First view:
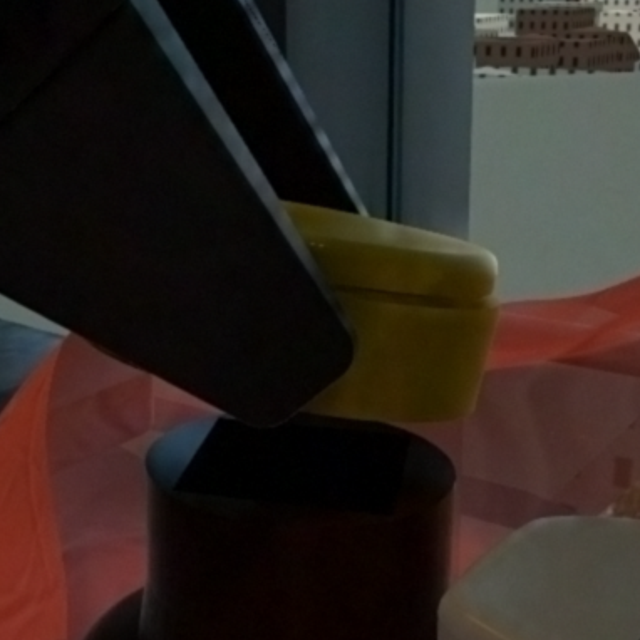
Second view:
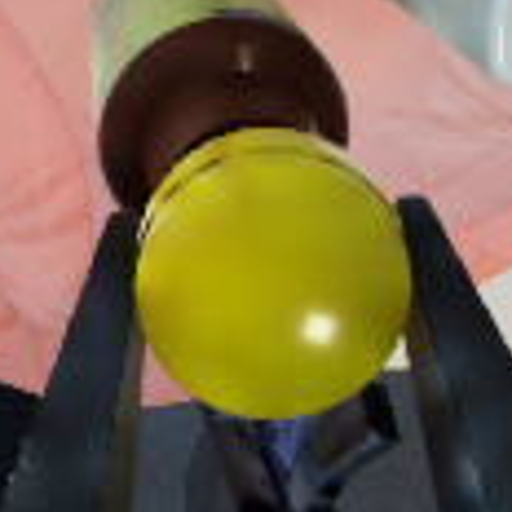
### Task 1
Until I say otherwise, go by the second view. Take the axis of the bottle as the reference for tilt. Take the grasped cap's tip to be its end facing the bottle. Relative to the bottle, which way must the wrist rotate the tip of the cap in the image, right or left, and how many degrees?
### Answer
Left, 6 degrees
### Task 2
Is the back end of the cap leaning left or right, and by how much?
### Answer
Left, 6°
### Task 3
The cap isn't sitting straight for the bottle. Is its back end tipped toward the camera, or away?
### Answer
Toward
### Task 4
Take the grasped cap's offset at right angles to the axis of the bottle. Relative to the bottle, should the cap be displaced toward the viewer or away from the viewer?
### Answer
Toward the viewer
